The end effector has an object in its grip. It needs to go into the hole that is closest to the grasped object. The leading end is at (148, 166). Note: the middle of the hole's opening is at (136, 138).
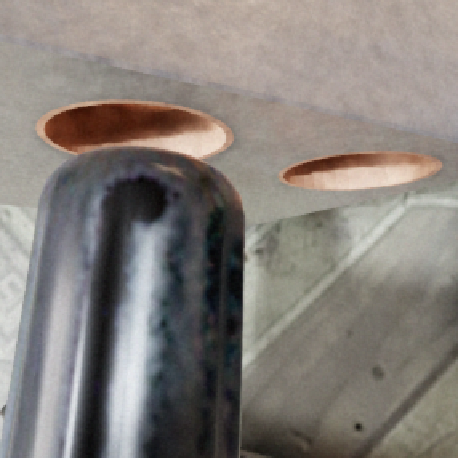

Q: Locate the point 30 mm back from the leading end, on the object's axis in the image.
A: (124, 388)
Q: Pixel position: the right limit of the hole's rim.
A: (224, 143)
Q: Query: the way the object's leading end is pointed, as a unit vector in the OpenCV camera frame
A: [0.08, -0.95, 0.29]
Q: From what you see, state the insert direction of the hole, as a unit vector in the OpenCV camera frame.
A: [0.02, -0.97, 0.25]
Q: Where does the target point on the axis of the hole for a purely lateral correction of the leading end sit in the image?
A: (134, 180)
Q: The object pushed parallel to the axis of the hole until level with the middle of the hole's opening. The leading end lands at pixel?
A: (149, 120)
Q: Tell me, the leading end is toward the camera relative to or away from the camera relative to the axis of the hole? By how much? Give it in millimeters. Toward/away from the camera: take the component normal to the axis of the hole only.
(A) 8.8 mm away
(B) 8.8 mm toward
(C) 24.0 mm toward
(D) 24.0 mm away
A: B
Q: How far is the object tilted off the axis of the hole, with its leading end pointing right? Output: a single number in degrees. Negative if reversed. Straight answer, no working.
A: +4
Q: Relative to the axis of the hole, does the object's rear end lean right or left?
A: left
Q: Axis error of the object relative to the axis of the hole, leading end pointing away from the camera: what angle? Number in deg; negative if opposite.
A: +2
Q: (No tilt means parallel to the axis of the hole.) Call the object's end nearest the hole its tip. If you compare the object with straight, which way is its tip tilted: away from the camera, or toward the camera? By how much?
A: Away from the camera, 2 degrees
